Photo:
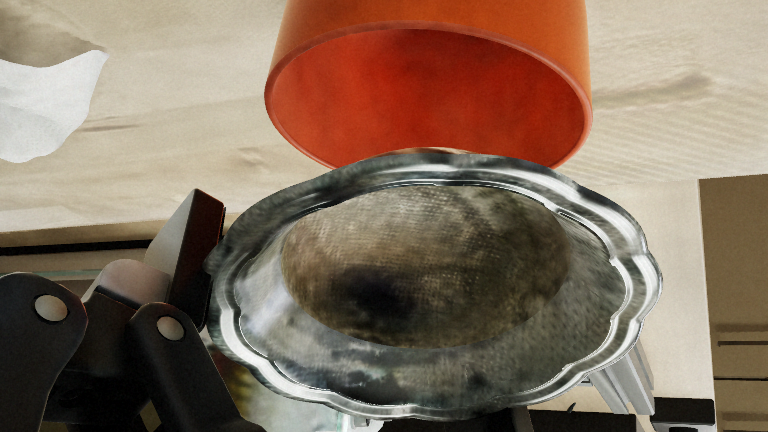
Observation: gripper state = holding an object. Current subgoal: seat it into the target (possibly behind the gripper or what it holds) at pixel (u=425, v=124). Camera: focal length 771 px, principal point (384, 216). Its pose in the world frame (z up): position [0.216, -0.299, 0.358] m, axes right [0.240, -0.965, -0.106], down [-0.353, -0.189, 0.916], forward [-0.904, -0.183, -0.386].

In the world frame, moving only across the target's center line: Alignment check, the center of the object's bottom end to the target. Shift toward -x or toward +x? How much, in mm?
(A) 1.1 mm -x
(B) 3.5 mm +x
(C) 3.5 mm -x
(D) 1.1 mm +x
B
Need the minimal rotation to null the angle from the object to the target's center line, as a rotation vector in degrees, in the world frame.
[-1, -20, 0]
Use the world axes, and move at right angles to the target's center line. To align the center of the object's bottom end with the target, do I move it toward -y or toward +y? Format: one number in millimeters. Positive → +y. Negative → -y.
2.5
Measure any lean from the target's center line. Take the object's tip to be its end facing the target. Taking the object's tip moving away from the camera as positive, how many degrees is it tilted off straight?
19°
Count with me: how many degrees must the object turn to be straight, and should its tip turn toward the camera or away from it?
19 degrees, toward the camera.
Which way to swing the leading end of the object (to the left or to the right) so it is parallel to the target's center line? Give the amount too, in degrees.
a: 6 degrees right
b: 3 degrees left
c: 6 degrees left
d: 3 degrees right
a
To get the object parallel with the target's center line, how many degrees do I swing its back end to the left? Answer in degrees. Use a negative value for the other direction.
6
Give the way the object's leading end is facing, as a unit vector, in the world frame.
[-0.34, 0.02, -0.94]
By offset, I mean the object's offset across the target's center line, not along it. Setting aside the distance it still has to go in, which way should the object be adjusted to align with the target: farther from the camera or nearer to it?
Nearer
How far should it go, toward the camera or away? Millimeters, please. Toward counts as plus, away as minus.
+4.0 mm
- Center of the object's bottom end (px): (423, 211)
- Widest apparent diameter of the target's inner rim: 313 px
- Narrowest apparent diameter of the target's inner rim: 157 px
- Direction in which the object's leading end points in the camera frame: [0.00, -0.74, 0.67]
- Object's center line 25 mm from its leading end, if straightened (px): (413, 319)
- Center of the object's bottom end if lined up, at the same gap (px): (417, 203)
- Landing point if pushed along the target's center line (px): (430, 133)
